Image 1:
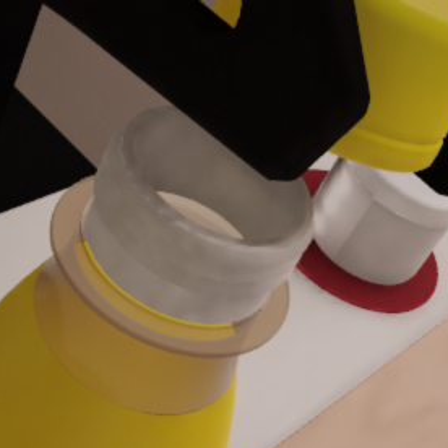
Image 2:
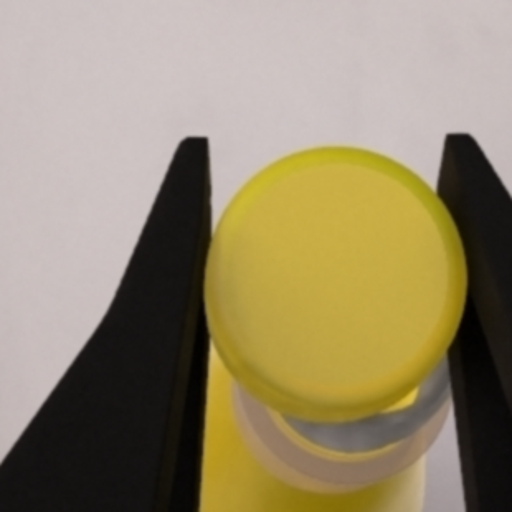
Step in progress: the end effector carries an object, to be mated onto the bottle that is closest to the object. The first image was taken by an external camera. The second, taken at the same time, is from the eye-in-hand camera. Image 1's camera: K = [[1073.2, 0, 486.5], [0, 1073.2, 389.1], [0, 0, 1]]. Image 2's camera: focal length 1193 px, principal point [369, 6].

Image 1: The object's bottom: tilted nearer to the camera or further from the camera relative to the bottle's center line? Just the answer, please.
nearer
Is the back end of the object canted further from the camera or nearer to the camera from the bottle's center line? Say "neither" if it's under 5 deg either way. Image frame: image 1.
further
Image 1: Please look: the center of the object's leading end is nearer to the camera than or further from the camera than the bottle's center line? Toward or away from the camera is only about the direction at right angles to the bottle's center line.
further
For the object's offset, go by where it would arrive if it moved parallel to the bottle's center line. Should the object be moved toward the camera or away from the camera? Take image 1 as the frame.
toward the camera
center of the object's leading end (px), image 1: [317, 107]
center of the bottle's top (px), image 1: [222, 175]
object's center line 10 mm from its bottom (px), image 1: [351, 33]
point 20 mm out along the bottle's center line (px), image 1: [289, 49]
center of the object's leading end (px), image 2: [329, 292]
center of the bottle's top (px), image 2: [371, 331]
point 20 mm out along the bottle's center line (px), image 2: [410, 276]
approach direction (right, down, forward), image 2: [-0.23, 0.55, 0.80]
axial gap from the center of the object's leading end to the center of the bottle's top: 11.9 mm
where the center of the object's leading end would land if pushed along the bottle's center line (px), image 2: [310, 324]
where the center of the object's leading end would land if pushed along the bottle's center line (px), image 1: [277, 176]
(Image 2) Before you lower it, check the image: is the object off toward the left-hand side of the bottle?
Yes
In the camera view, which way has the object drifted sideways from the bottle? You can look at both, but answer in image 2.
To the left
